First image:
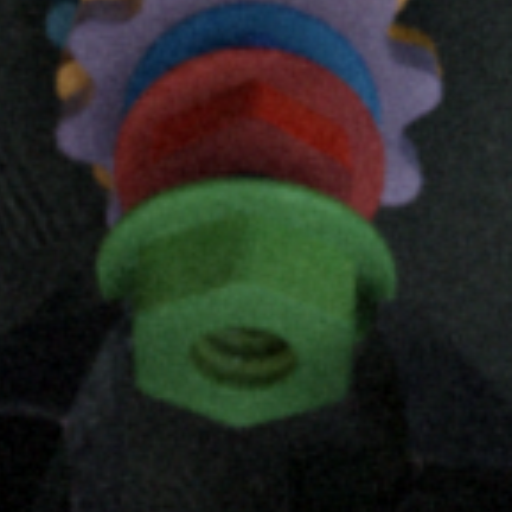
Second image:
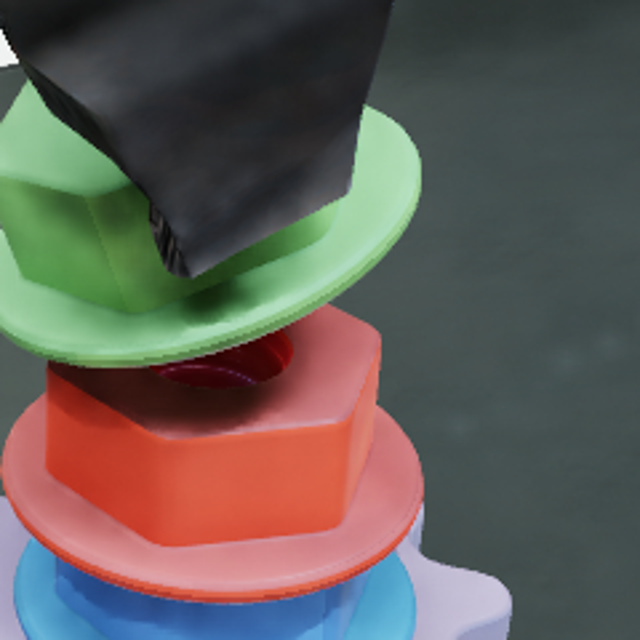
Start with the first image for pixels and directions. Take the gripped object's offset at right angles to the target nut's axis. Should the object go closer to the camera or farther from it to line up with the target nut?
Closer
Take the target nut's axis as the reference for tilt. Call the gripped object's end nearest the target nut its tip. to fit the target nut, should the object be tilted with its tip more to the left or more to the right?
left
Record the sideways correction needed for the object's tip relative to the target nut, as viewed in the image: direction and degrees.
Left, 2.1°
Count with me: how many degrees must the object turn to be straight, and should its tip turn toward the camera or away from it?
19.9 degrees, away from the camera.
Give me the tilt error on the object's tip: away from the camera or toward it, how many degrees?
Toward the camera, 19.9°
